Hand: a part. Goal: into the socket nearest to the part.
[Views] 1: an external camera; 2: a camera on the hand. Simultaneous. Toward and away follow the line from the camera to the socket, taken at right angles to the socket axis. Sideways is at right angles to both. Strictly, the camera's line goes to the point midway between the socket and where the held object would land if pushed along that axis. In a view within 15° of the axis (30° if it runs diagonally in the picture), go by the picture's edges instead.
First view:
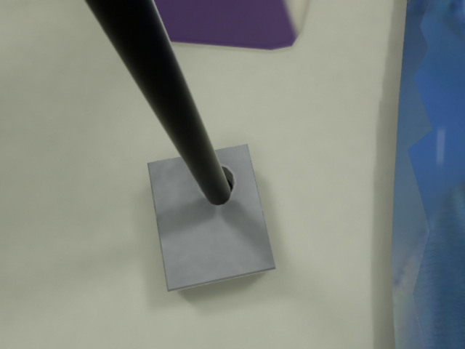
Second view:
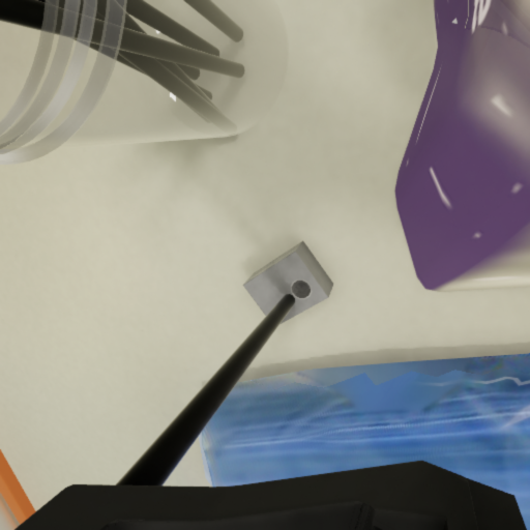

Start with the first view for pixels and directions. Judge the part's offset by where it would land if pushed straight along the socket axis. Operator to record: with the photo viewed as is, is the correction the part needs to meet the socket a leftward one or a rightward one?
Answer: Leftward

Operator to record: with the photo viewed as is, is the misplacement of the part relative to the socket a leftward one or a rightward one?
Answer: Rightward

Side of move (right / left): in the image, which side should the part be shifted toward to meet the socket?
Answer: Left

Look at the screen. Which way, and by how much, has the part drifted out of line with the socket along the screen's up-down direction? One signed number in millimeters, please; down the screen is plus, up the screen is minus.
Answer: +6.7 mm

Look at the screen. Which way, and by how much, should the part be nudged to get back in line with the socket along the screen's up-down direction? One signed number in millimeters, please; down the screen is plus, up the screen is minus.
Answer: -6.7 mm

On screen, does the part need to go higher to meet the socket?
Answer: Yes

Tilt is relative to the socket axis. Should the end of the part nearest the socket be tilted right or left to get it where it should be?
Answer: left

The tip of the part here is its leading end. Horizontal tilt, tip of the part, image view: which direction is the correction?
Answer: Left

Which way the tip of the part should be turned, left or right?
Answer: It should be turned to the left.

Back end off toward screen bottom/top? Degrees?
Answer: Toward screen top, 6°

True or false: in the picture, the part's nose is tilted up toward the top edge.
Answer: False

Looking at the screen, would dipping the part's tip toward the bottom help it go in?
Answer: No
